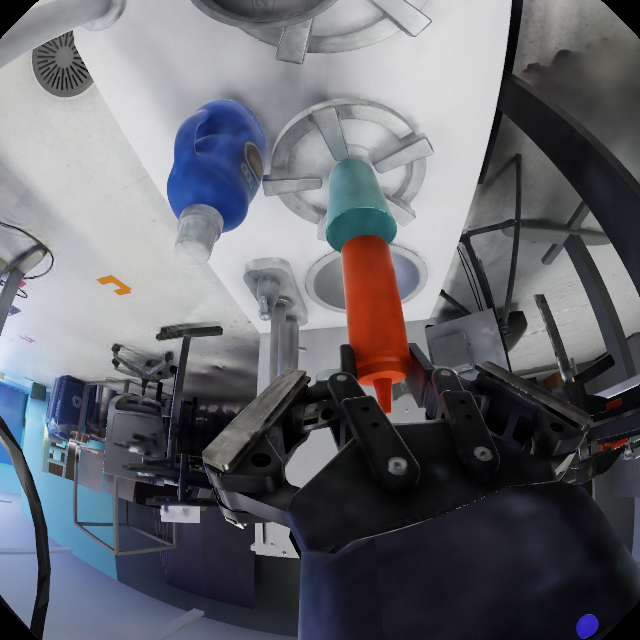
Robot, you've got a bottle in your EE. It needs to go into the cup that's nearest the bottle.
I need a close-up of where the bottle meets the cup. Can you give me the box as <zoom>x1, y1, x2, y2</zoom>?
<zoom>230, 150, 520, 440</zoom>
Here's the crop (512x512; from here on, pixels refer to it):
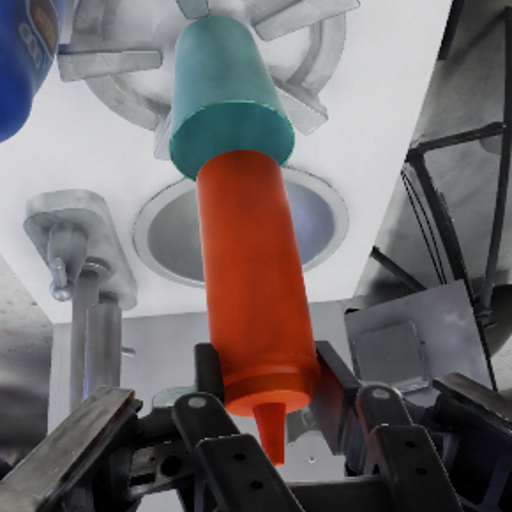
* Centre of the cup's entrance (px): [232, 147]
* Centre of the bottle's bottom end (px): [239, 179]
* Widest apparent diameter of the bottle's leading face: 87 px
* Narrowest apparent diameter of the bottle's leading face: 58 px
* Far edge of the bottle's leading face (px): [242, 206]
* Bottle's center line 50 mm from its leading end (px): [254, 286]
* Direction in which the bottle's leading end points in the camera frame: [-0.02, -0.87, 0.49]
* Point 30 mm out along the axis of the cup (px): [241, 209]
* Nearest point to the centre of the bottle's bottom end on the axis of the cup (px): [233, 154]
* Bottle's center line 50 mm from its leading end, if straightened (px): [254, 289]
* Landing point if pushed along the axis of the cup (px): [238, 171]

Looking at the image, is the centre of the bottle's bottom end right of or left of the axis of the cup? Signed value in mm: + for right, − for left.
0.7

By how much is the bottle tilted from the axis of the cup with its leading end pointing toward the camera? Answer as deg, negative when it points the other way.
-2

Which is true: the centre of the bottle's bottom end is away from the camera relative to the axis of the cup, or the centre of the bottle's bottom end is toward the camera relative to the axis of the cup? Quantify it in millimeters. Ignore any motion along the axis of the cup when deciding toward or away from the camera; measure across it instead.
Away, 14.8 mm

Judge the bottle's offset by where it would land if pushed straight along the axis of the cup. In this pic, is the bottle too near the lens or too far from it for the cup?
Too far

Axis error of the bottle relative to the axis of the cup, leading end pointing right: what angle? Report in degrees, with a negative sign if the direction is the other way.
0
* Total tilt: 2 deg
